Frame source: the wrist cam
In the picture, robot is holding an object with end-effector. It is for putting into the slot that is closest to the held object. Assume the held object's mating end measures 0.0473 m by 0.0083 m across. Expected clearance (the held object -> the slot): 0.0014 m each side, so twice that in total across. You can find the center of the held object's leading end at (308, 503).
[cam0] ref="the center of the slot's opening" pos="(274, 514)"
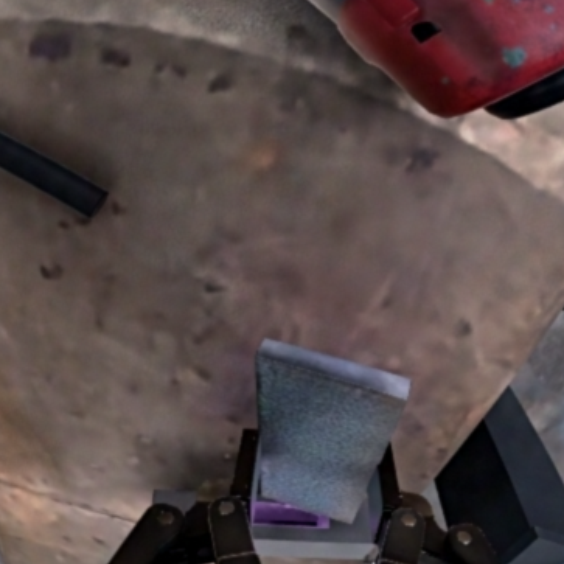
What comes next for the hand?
Tilt the object's back end 4 degrees closer to the camera, pivoting on its leading end. Roll it 15 degrees counterclockwise, as seen from its back end. Move the object 16.8 mm left and 4.1 mm closer to the camera. Then push it straight in.
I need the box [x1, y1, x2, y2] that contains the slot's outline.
[225, 501, 322, 526]
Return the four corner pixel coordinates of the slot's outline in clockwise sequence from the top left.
(227, 501), (322, 506), (322, 526), (225, 522)
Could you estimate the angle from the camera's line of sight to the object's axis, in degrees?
22
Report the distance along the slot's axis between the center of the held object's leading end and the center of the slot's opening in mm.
Can't tell exactly from this far: roughly 0 to 24 mm. A closer look would help.
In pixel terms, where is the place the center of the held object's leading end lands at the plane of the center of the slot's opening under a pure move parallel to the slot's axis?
(307, 509)
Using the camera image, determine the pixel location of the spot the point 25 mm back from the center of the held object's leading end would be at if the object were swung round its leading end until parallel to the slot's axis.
(312, 487)
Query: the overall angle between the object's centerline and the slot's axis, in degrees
4
